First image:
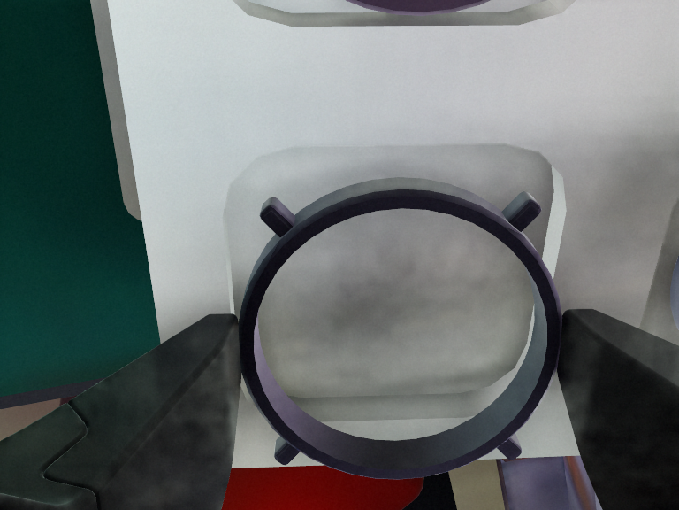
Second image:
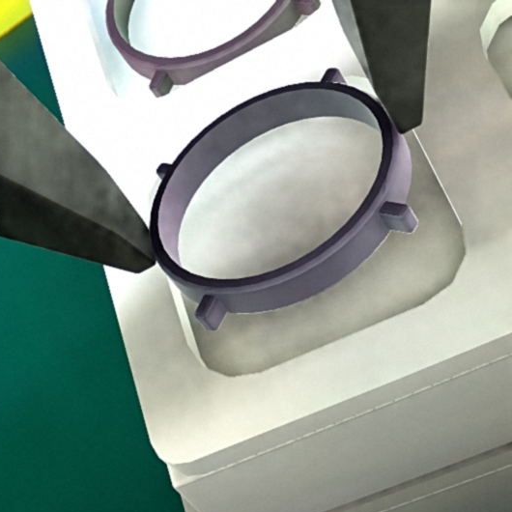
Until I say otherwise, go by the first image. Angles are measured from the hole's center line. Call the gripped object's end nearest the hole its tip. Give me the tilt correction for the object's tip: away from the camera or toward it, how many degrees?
Toward the camera, 11°
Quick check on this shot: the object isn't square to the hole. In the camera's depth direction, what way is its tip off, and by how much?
Away from the camera, 11°
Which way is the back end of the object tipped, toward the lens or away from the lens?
Toward the lens
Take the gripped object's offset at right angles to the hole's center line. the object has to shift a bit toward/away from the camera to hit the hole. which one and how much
toward, 1 mm
